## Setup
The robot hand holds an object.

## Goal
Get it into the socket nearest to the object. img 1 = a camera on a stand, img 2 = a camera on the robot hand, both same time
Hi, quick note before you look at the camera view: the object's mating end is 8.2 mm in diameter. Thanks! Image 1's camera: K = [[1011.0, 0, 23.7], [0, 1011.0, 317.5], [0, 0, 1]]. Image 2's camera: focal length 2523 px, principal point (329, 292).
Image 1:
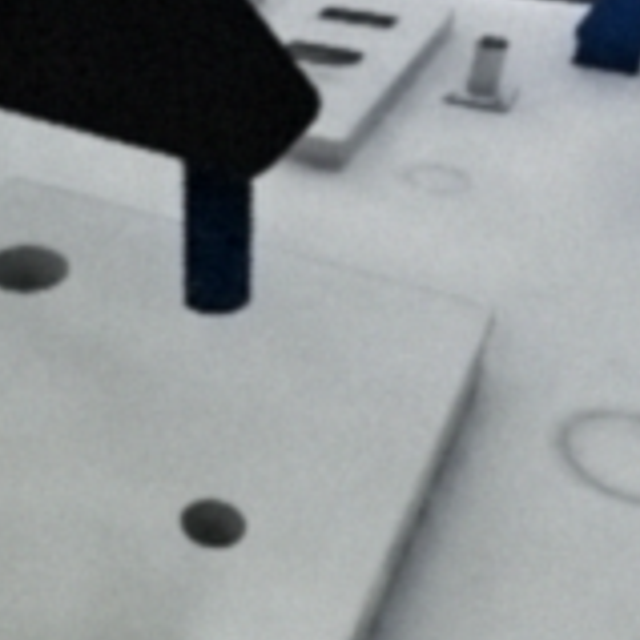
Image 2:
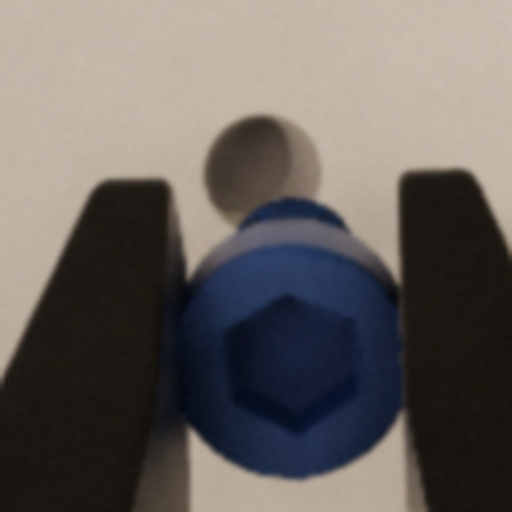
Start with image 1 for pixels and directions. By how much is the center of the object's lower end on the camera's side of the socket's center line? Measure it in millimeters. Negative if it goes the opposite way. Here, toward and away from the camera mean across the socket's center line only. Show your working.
Leading end at (217, 301), socket at (213, 522)
Gap along the axis ≈ 35.3 mm
Pushed straight in, it lands at (196, 504)
Its miss has a component of 15.9 px farther from the camera
Scale that way ≈ 5.09 px/mm
Offset = 15.9 / 5.09 = 3.1 mm
So: -3.1
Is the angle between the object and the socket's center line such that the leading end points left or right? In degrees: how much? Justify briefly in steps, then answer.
Leading end at (217, 301)
10 mm back along its center line: (217, 225)
If it were straight, that would be at (224, 231)
The difference has a component of 7.6 px left
At about 8.57 px/mm, that's 7.6 / 8.57 = 0.9 mm
Its rear end leans asin(0.9 / 10) = 5° that way, so its leading end points right
So: Right, 5°
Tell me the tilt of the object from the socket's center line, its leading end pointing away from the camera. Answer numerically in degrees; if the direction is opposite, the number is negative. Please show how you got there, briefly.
If it were straight, the object would be seen about 56° from end-on
It's seen about 65° from end-on
Its rear end leans 65 - 56 = 9° farther from the camera, so its leading end points closer to the camera
So: -9
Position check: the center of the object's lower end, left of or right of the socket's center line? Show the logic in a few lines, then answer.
Leading end at (217, 301), socket at (213, 522)
Gap along the axis ≈ 35.3 mm
Pushed straight in, it lands at (196, 504)
Its miss has a component of 18.6 px left
Scale that way ≈ 7.17 px/mm
Offset = 18.6 / 7.17 = 2.6 mm
So: Left
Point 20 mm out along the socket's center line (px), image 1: (226, 414)
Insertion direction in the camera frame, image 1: [0.03, 0.82, 0.58]
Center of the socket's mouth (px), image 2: (262, 174)
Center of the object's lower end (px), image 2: (293, 260)
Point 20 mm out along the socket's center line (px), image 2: (305, 199)
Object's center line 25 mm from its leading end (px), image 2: (291, 351)
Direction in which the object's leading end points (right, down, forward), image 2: [-0.01, -0.21, 0.98]
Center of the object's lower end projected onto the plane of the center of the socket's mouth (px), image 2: (219, 204)
